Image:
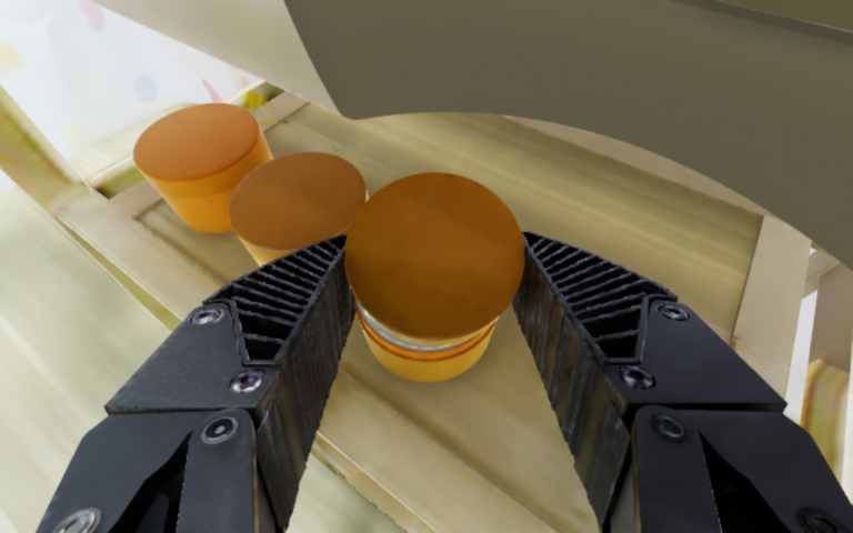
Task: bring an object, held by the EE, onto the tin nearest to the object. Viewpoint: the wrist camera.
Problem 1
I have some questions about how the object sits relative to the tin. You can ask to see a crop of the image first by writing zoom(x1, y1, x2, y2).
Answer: zoom(290, 140, 590, 440)
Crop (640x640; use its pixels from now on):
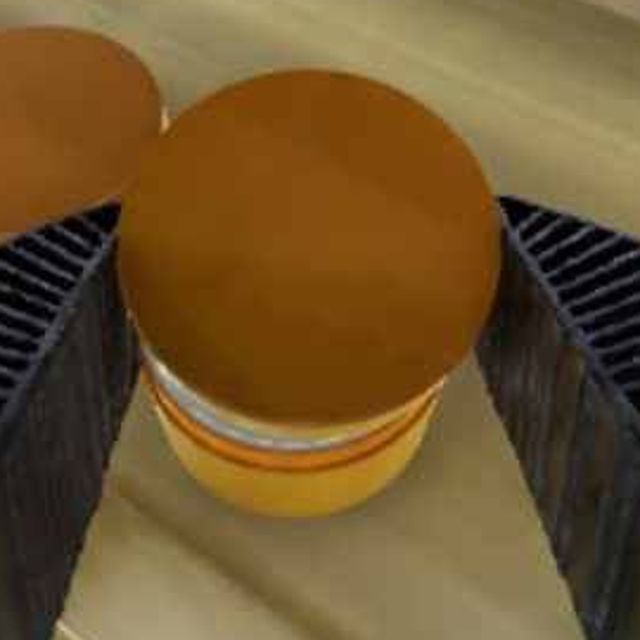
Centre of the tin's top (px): [294, 301]
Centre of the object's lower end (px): [307, 261]
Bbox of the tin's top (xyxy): [135, 181, 452, 450]
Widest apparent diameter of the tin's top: 317 px
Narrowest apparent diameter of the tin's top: 269 px
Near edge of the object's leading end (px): [308, 440]
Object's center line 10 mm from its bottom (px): [307, 236]
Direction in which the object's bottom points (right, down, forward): [0.02, 0.33, 0.94]
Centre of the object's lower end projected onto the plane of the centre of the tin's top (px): [307, 301]
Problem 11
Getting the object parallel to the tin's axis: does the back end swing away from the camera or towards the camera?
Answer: Away
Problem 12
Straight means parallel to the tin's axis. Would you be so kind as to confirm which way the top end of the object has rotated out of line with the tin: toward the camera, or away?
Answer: Toward
